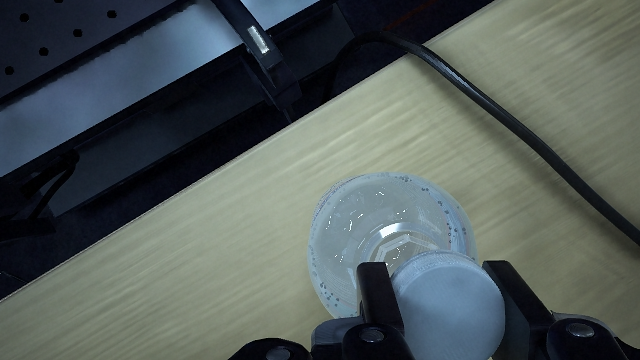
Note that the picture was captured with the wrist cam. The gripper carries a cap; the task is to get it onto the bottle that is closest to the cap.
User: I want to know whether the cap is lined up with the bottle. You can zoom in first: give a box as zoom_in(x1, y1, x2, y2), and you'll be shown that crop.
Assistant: zoom_in(340, 170, 530, 360)
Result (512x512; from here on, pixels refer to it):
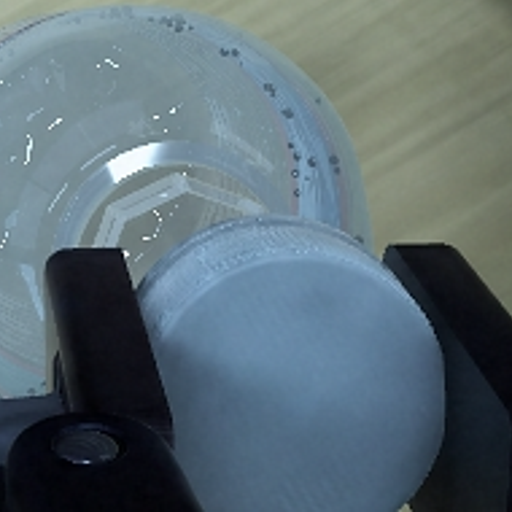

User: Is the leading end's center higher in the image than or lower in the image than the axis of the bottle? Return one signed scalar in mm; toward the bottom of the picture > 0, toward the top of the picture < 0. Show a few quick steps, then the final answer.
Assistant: Leading end at (266, 365), bottle at (192, 282)
Gap along the axis ≈ 34.7 mm
Pushed straight on, it lands at (205, 304)
Its miss has a component of 22.2 px toward the bottom of the picture
Scale that way ≈ 8.8 px/mm
Offset = 22.2 / 8.8 = 2.5 mm
Final answer: +2.5

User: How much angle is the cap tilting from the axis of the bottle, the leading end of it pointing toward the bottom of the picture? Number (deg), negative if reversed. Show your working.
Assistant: Leading end at (266, 365)
10 mm back along its center line: (289, 396)
If it were straight, that would be at (289, 388)
The difference has a component of 8.5 px toward the bottom of the picture
At about 11.46 px/mm, that's 8.5 / 11.46 = 0.7 mm
Its tail end leans asin(0.7 / 10) = 4° that way, so its leading end points toward the top of the picture
Final answer: -4

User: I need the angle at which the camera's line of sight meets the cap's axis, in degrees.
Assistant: 19°

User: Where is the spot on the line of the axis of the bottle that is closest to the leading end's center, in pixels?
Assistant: (249, 338)

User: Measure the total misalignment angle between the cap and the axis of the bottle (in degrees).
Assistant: 4°
